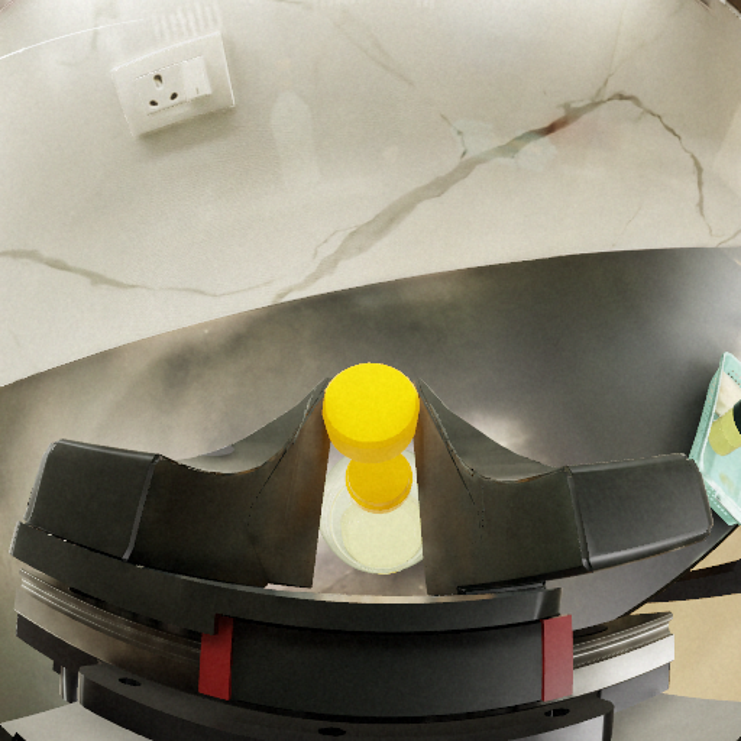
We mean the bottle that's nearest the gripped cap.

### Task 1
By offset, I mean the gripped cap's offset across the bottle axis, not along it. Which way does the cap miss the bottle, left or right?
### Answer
left
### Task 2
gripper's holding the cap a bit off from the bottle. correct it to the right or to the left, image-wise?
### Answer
to the right
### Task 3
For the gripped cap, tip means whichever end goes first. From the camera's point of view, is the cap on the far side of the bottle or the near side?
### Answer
The far side
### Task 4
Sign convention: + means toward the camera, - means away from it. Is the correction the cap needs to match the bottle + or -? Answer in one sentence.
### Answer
The correction is +.
